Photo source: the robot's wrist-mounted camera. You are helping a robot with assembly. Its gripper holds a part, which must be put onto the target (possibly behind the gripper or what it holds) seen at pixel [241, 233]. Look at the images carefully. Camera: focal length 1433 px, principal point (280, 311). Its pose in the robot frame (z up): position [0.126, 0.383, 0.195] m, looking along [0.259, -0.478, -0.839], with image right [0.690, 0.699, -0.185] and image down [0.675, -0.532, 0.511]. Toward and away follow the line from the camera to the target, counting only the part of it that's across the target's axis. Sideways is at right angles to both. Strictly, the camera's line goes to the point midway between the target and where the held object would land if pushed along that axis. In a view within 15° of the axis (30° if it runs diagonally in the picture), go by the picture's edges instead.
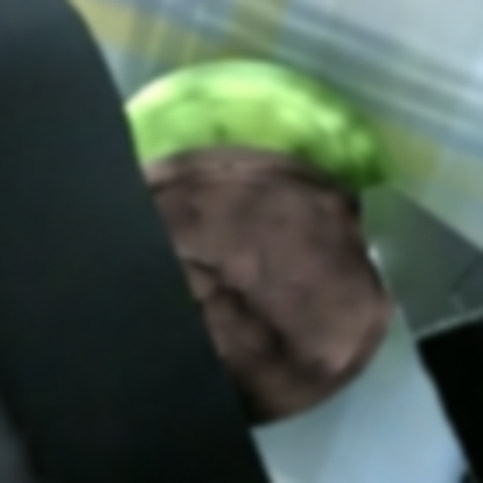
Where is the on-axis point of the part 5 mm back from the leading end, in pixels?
(224, 302)
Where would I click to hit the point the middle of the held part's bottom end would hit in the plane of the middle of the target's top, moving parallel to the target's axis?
(235, 259)
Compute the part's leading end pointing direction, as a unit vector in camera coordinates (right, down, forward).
[-0.01, -0.53, 0.85]
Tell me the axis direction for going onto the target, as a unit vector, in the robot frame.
[0.00, 0.00, -1.00]
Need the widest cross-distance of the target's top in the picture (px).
329
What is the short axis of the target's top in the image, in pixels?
282
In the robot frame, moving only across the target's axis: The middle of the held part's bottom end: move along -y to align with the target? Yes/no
no
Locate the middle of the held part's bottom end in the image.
(225, 282)
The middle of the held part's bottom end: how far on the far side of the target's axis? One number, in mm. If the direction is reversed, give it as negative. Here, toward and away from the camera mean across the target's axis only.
4.0
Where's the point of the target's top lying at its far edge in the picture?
(187, 357)
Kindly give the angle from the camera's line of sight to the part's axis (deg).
31
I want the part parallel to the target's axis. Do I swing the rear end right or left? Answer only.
left
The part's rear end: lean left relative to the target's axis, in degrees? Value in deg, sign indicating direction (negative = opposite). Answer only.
-11
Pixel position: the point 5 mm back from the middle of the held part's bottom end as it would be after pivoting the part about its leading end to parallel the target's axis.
(217, 301)
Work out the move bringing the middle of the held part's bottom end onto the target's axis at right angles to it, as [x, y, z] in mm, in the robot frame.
[-2.2, 3.4, 0.0]
